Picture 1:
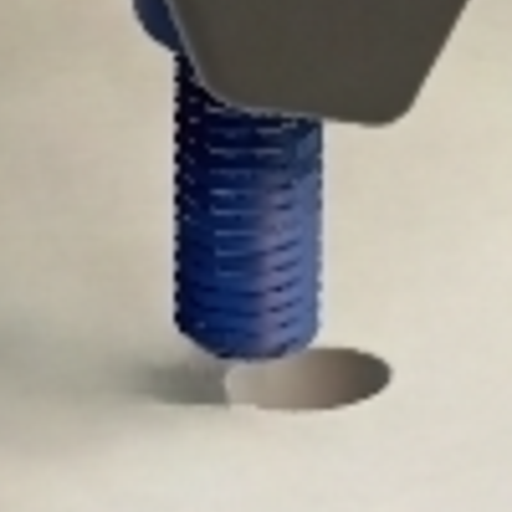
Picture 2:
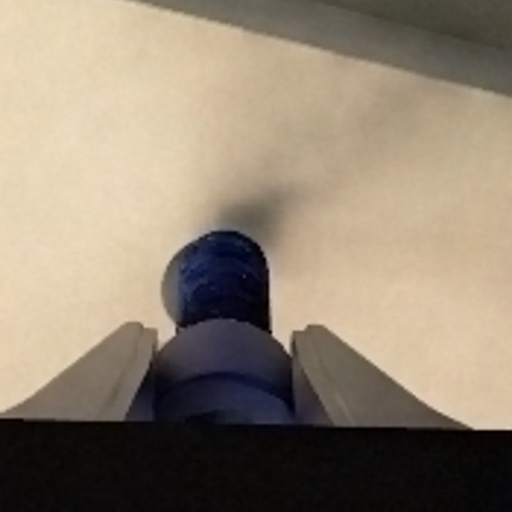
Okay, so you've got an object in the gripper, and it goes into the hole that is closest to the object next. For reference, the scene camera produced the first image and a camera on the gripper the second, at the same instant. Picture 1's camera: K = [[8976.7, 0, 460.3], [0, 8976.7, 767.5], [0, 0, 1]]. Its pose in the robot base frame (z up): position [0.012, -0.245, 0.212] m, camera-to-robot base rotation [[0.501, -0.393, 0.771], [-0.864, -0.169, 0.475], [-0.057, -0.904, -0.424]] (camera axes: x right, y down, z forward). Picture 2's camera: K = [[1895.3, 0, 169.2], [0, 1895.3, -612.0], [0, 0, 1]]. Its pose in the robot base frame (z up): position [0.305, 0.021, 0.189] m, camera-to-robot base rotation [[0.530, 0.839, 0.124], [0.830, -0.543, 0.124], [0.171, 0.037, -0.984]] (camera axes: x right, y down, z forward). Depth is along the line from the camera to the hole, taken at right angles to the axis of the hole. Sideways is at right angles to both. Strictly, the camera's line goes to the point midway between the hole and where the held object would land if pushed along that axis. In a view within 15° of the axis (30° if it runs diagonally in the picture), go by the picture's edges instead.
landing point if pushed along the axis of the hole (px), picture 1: (251, 388)
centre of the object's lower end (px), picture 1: (247, 324)
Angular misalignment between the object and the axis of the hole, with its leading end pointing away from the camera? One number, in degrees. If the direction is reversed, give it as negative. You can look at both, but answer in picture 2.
5
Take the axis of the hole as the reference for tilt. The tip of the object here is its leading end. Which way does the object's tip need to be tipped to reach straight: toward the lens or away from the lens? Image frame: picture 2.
Toward the lens, by 5°.
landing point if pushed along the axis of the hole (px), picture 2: (215, 250)
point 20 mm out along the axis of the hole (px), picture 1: (284, 36)
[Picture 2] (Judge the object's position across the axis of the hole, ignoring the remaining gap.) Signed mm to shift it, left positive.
1.5 mm
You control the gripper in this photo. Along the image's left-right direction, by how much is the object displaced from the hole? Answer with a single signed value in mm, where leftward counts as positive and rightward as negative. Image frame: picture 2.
-1.5 mm
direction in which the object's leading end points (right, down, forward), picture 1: [-0.02, 0.81, 0.59]
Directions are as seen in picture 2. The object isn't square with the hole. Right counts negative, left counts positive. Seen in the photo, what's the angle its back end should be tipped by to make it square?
-10°
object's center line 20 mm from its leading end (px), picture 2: (223, 395)
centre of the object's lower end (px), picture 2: (223, 271)
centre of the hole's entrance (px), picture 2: (211, 286)
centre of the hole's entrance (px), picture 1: (307, 377)
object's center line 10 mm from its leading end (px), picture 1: (248, 169)
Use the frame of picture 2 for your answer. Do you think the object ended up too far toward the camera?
Yes
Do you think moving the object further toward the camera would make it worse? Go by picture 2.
Yes
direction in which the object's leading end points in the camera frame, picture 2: [0.03, -0.02, 1.00]
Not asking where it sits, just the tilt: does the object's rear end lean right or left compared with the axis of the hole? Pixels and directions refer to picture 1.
right
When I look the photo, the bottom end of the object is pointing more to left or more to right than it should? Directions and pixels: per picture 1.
left
